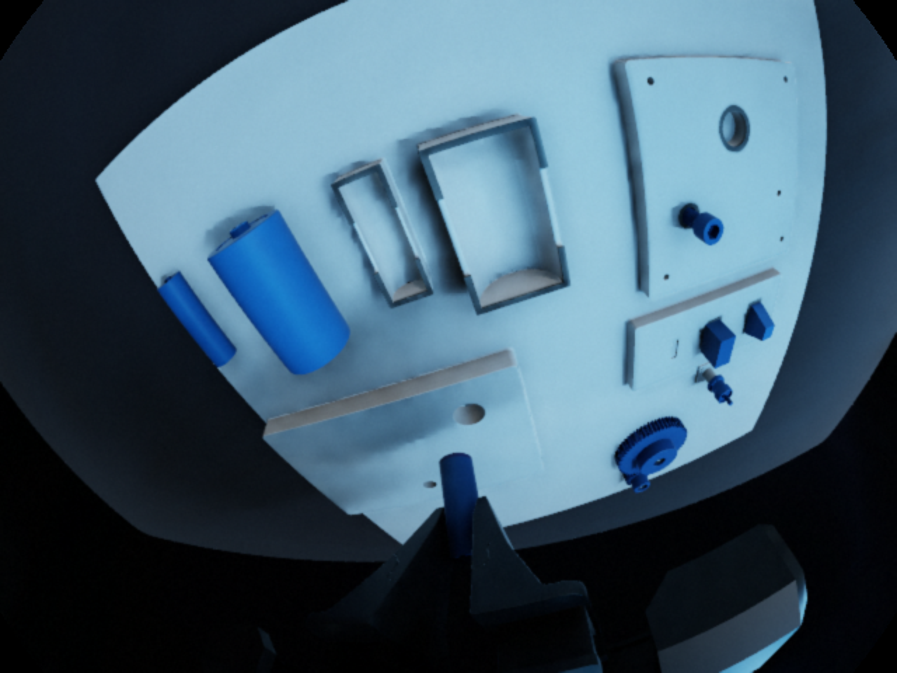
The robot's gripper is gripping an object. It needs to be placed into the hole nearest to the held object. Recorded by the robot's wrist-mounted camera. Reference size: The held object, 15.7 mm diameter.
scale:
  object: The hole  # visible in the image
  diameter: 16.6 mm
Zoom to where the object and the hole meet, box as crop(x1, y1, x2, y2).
crop(290, 360, 550, 620)
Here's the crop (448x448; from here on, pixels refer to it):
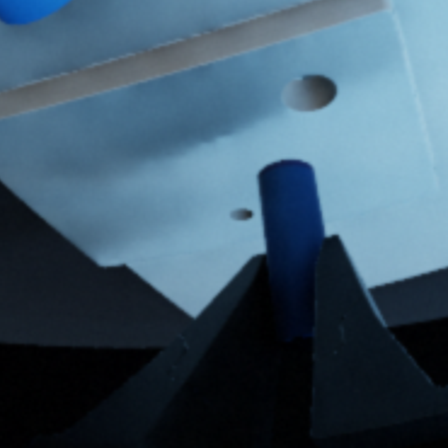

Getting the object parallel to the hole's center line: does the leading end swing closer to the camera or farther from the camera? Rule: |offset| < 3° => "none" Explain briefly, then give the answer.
If it were straight, the object would be seen about 56° from end-on
It's seen about 60° from end-on
Its tail end leans 60 - 56 = 4° farther from the camera, so its leading end points closer to the camera
Answer: farther

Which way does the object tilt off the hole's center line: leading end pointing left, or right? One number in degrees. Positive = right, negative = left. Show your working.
Leading end at [285, 173]
30 mm back along its center line: [300, 273]
If it were straight, that would be at [297, 270]
The difference has a component of 2.7 px right
At about 4.04 px/mm, that's 2.7 / 4.04 = 0.7 mm
Its tail end leans asin(0.7 / 30) = 1° that way, so its leading end points left
Answer: -1

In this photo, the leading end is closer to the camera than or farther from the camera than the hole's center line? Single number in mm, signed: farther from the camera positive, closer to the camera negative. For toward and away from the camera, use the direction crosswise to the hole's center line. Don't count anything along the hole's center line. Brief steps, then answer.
Leading end at [285, 173], hole at [309, 94]
Gap along the axis ≈ 26.3 mm
Pushed straight in, it lands at [277, 101]
Its miss has a component of 2.8 px farther from the camera
Scale that way ≈ 2.13 px/mm
Offset = 2.8 / 2.13 = 1.3 mm
Answer: 1.3
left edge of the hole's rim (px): [281, 98]
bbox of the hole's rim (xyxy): [281, 75, 336, 111]
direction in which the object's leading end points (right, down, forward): [-0.11, -0.65, 0.76]
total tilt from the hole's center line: 4°
